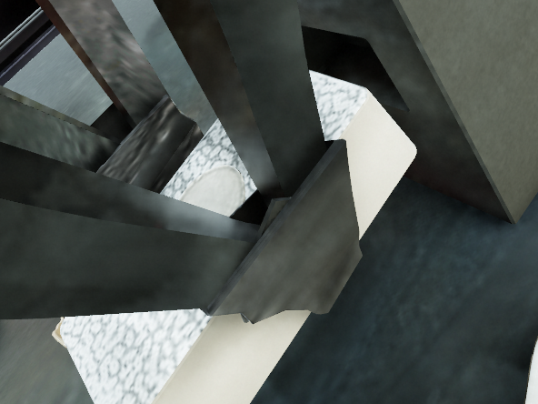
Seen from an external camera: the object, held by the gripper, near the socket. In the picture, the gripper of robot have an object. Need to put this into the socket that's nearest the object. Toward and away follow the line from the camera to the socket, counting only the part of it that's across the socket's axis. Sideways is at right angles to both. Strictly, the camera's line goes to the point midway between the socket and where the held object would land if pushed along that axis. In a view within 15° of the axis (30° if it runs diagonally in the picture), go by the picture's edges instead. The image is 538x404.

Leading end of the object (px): (340, 99)
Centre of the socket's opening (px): (334, 63)
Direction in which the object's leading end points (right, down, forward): [0.56, -0.80, 0.20]
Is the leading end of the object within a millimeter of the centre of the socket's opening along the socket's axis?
No
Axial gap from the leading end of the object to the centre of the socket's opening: 8.3 mm
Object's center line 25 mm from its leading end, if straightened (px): (263, 189)
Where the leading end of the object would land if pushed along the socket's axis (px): (364, 72)
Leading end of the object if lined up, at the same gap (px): (312, 89)
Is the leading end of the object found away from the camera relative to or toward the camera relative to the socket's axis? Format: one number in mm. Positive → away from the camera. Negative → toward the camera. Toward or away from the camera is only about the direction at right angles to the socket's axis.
-8.1
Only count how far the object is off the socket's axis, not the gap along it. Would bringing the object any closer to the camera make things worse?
Yes
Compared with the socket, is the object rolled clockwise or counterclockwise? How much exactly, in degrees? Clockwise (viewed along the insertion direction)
Clockwise, 0.5 degrees
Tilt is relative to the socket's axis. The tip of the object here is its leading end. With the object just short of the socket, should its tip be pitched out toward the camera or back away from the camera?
Back away from the camera
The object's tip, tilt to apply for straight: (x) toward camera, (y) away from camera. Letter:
y
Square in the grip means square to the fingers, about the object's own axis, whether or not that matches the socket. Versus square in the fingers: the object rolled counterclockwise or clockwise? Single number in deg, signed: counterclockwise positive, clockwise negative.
0.1
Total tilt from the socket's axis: 5.9 degrees
